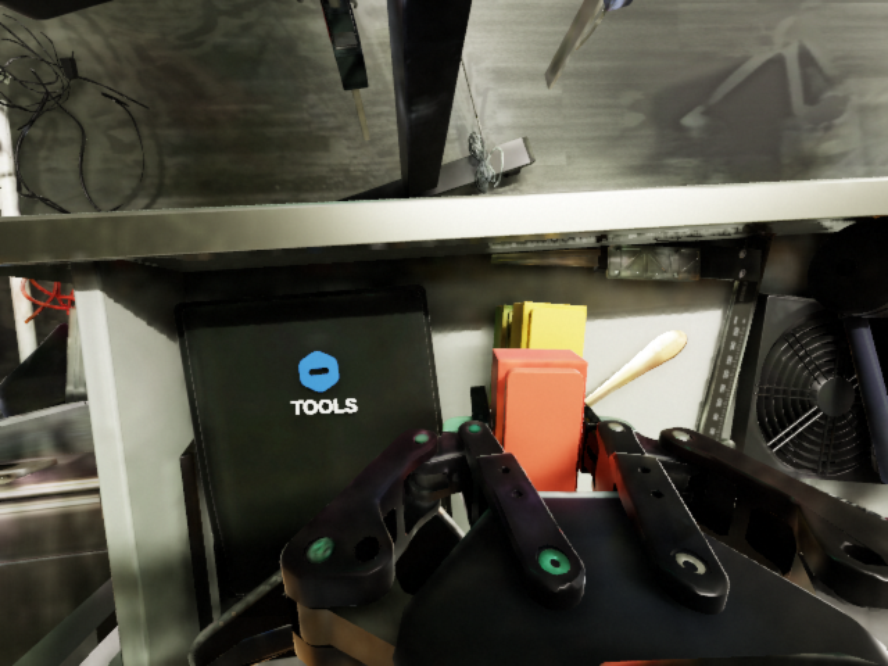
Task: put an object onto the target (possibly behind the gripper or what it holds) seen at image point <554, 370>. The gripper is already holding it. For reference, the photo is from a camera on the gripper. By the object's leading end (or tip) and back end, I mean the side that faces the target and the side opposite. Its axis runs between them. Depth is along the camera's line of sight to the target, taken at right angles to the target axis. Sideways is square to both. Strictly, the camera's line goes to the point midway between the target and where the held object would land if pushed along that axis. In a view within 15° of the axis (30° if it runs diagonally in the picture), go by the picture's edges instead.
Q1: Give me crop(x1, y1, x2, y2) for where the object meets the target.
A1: crop(330, 250, 690, 610)
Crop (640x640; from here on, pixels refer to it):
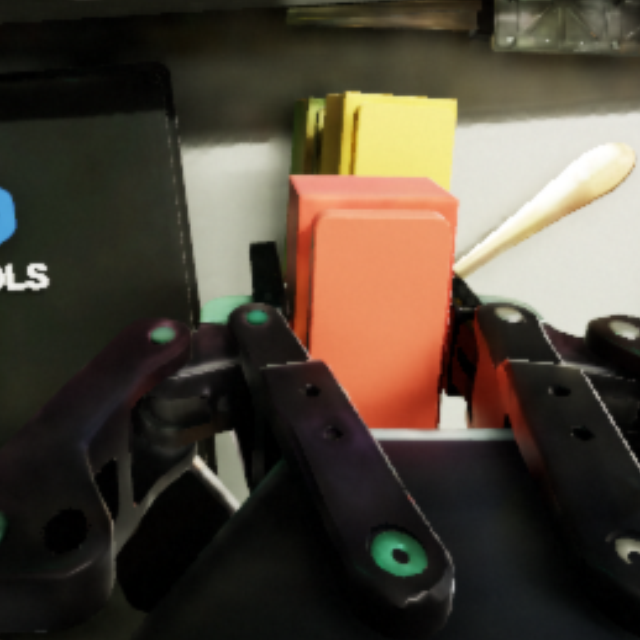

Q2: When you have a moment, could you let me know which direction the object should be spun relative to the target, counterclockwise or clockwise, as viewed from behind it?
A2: Clockwise

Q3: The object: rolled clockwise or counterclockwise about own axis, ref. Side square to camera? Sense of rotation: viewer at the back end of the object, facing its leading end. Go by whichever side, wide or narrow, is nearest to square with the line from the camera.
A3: Clockwise

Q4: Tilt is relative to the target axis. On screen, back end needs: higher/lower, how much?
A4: Higher, 11°

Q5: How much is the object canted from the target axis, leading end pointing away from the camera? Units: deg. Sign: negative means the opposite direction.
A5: 2

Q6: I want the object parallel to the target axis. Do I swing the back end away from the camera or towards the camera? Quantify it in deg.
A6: Away, 2°

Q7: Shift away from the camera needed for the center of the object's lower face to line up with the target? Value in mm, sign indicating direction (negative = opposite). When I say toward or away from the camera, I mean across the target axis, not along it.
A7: 6.4

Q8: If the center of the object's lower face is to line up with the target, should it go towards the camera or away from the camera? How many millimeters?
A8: Away, 6.4 mm

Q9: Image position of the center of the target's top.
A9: (400, 213)

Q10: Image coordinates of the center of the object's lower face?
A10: (351, 303)

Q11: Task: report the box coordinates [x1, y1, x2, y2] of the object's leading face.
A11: [280, 174, 428, 423]

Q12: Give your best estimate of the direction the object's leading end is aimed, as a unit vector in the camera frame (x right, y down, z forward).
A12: [0.04, -0.19, 0.98]

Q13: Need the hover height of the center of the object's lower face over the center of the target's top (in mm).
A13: 16.8 mm

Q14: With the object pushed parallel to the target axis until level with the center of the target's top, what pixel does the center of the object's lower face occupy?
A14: (330, 285)

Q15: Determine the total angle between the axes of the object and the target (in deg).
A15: 11°
